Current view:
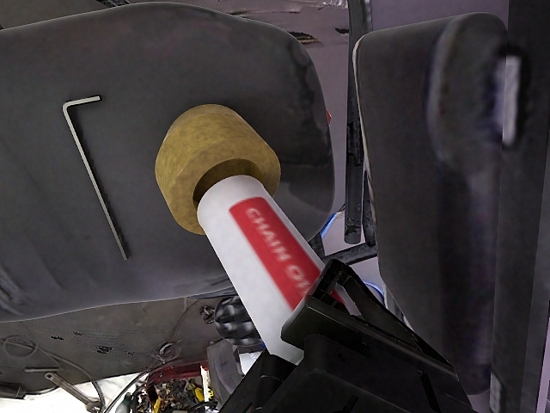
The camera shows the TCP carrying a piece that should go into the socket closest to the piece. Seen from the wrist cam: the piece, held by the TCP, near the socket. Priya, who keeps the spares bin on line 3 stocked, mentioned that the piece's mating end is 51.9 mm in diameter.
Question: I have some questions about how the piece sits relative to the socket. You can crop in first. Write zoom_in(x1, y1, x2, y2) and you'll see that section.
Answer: zoom_in(90, 120, 290, 320)
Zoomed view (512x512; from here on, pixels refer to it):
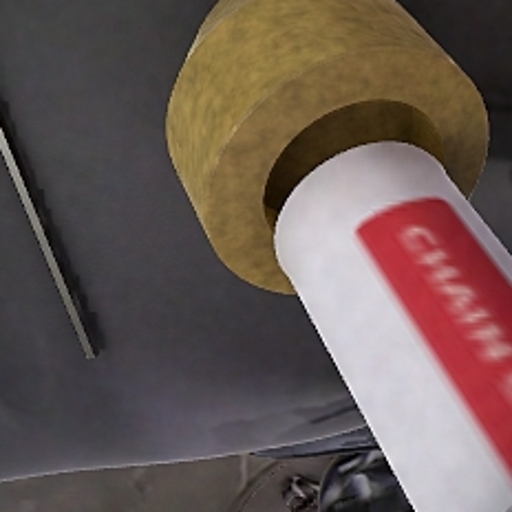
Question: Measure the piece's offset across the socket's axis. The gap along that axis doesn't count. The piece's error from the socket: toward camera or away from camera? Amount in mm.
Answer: Away from camera, 9 mm.
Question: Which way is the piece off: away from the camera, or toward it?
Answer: away
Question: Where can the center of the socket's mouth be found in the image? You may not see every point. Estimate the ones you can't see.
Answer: (357, 182)
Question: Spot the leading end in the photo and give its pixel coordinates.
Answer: (363, 217)
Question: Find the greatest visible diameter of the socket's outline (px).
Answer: 195 px
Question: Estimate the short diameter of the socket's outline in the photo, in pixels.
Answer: 138 px
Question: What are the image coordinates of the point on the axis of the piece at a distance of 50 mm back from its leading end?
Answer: (448, 345)
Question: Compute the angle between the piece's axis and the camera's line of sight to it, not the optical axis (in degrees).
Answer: 48°
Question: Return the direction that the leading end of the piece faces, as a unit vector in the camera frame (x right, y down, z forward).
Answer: [-0.49, -0.62, 0.61]
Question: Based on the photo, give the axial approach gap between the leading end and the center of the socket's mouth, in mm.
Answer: 3 mm
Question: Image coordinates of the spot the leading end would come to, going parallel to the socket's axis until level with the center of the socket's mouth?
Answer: (358, 210)
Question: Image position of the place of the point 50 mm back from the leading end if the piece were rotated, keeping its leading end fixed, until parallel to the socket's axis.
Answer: (448, 344)
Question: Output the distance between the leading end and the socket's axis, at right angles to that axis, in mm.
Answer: 10 mm
